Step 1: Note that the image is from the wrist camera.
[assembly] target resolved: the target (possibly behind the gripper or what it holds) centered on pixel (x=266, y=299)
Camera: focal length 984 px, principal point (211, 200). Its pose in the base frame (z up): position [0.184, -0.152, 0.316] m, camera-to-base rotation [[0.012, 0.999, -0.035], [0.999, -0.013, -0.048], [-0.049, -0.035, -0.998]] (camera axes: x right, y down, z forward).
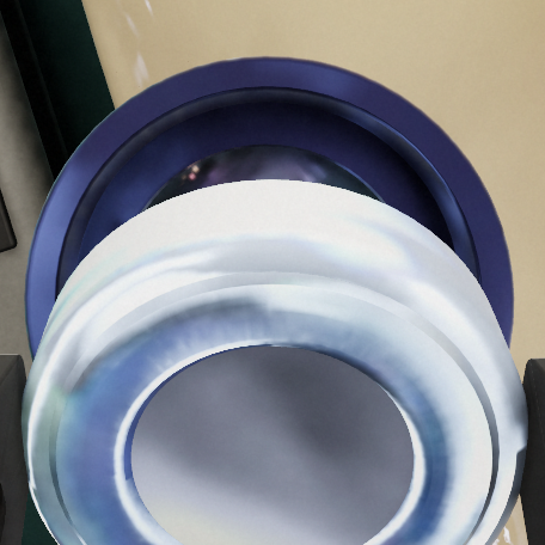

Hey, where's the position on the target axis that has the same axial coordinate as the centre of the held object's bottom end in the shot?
(267, 307)
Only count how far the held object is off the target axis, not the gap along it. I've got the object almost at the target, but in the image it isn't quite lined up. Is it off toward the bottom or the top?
bottom
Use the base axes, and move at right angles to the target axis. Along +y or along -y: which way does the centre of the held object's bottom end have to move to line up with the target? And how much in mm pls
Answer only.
0.1 mm -y
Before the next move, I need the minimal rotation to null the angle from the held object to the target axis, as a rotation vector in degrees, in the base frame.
[0, -27, 0]
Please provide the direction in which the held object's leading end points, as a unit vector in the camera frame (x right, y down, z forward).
[0.04, -0.42, 0.90]
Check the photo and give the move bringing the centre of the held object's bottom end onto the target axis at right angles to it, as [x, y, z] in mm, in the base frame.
[-10.8, -0.1, 0.0]
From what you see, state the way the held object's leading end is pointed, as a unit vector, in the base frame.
[-0.46, 0.00, -0.89]
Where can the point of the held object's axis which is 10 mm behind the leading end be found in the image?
(270, 440)
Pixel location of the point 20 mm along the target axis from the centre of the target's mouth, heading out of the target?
(267, 309)
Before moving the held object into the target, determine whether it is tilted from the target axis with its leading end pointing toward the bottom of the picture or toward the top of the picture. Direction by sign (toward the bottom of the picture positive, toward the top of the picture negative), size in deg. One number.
-27.1
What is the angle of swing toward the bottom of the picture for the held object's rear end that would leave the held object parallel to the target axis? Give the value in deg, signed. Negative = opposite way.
-27.1
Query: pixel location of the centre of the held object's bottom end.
(269, 391)
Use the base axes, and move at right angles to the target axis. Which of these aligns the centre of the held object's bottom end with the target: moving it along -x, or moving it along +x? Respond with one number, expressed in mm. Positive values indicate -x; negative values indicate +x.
+10.8
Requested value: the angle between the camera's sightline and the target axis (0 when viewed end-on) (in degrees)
3.7
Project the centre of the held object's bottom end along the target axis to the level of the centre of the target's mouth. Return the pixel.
(268, 373)
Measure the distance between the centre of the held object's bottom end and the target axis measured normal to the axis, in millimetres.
10.8
